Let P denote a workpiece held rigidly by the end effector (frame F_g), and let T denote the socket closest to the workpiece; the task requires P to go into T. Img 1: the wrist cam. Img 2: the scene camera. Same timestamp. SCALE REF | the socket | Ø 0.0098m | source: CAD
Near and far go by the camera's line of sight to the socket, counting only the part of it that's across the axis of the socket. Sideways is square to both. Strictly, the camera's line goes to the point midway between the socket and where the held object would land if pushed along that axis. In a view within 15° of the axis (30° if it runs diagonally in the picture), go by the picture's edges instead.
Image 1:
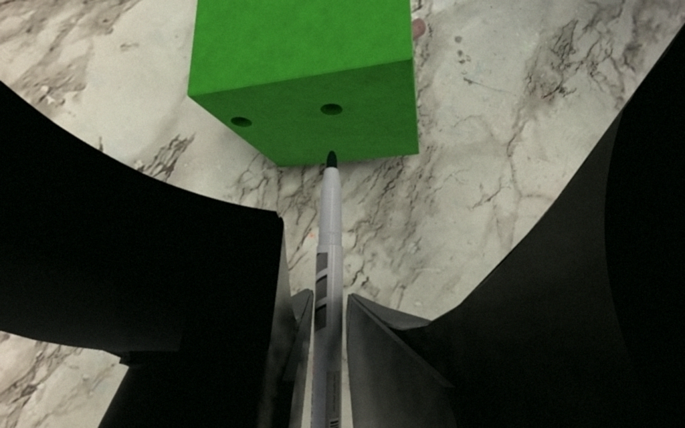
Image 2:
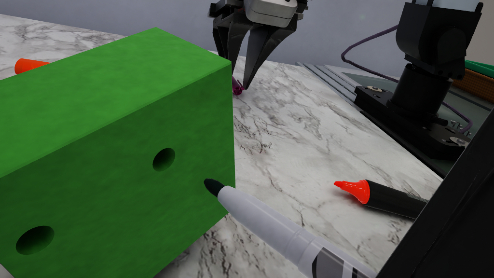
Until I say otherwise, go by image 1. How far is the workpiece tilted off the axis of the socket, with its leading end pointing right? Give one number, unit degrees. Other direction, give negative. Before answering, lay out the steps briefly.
Leading end at [332, 150]
50 mm back along its center line: [329, 272]
If it were straight, that would be at [331, 273]
The difference has a component of 1.8 px left
At about 2.66 px/mm, that's 1.8 / 2.66 = 0.7 mm
Its rear end leans asin(0.7 / 50) = 1° that way, so its leading end points right
So: +1

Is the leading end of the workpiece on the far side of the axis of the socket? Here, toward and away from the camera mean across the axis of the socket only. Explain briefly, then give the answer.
Image 1: leading end at [332, 150], socket at [331, 109]
Image 2: leading end at [204, 180], socket at [164, 159]
Let g be the gap along the axis, d the offset away from image 1's camera, and s the offset to the right in image 1
s ≈ 0.4 mm
In image 1 it looks 16.1 mm out along the axis: 0.87 g + 0.5 d = 16.1
In image 2 it looks -3.0 mm across the axis (down is positive): 0.68 d - 0.73 s = -3.0
Solving: g = 20.8 mm, d = -4.0 mm
So: no

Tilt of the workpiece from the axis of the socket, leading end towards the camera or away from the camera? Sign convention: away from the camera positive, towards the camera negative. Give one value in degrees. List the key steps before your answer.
If it were straight, the workpiece would be seen about 67° from end-on
It's seen about 63° from end-on
Its rear end leans 67 - 63 = 4° towards the camera, so its leading end points away from the camera
So: +4

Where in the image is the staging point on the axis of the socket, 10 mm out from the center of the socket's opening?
[331, 130]

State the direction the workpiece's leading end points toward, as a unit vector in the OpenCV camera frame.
[0.01, -0.96, 0.27]

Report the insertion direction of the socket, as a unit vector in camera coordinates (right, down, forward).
[0.00, -0.98, 0.21]

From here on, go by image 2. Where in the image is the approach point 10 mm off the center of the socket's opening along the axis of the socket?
[181, 173]

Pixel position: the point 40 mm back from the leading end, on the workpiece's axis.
[308, 253]

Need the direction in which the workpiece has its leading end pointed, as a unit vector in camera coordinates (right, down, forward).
[-0.73, -0.39, 0.55]

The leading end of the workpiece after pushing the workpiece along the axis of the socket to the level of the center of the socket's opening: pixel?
[165, 150]

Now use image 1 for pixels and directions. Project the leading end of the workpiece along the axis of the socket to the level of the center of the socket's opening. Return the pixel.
[332, 104]
